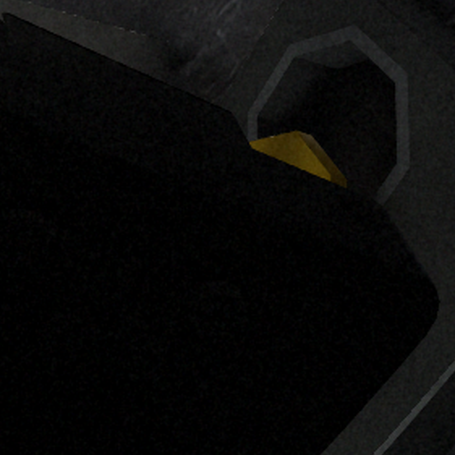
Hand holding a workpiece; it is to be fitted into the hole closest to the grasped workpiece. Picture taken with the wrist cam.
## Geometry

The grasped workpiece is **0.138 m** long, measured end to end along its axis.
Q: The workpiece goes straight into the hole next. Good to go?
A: No. Tilt the workpiece's rear end 5° toward the bottom of the picture and 4° to the near side, pivoting on its leading end. Move the workpiece 20.3 mm toward the top of the picture and 1.8 mm to the near side. Then guide it straight in.

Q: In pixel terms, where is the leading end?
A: [278, 229]

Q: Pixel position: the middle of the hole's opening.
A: [322, 138]

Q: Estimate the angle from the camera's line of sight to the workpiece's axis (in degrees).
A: 48

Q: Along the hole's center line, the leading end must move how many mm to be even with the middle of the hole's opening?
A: 5.9 mm

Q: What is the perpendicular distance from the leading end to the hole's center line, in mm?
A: 20.4
